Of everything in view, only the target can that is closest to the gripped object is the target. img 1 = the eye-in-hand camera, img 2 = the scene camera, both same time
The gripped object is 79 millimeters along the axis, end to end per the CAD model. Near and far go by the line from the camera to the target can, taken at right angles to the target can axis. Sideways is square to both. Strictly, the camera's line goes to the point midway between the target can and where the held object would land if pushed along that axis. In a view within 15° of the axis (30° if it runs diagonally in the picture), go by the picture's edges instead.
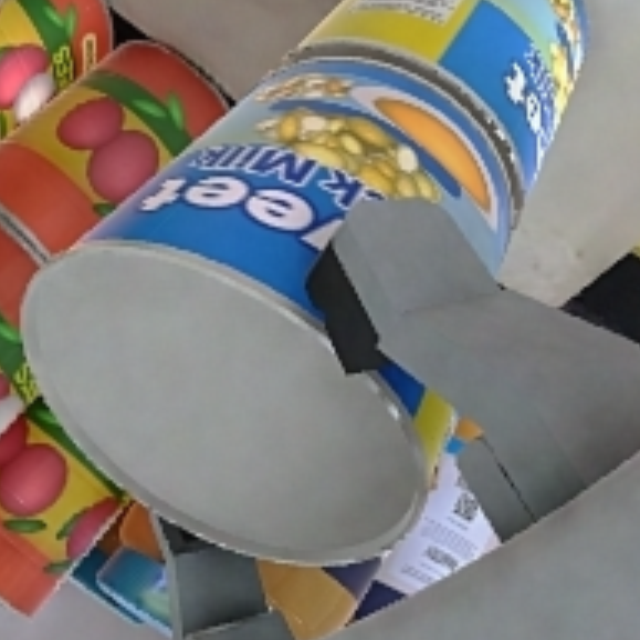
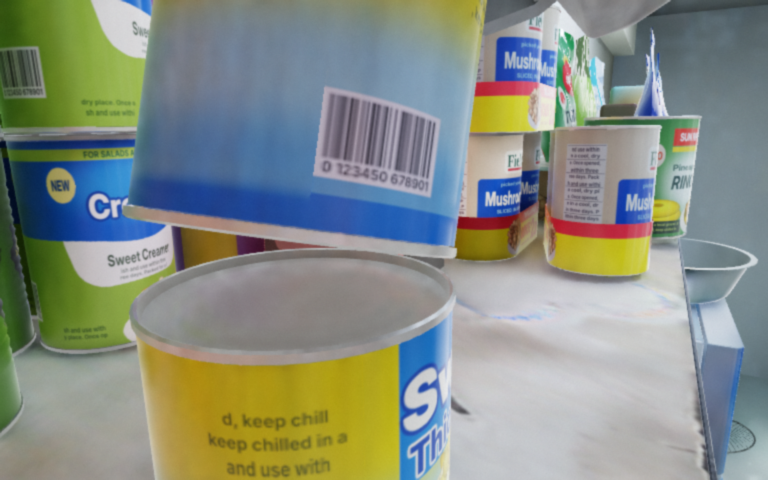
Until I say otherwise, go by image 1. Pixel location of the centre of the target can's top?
[380, 170]
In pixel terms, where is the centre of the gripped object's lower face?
[359, 200]
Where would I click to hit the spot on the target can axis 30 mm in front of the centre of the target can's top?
[322, 251]
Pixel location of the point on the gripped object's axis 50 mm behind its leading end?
[273, 331]
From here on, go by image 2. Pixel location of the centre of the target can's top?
[300, 284]
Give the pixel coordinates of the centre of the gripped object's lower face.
[298, 237]
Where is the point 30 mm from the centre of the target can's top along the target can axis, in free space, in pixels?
[293, 160]
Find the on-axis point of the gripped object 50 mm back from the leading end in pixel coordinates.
[325, 28]
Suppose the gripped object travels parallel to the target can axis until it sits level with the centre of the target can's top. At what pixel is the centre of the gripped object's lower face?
[301, 284]
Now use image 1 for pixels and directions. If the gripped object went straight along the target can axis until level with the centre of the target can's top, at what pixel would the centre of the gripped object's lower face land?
[380, 170]
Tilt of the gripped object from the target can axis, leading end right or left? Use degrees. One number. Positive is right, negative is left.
-1.4
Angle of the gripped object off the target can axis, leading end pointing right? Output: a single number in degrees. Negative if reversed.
-1.4
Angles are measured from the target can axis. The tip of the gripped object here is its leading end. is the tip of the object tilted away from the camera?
yes
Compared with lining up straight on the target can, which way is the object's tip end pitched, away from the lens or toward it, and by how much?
Away from the lens, 15.2°
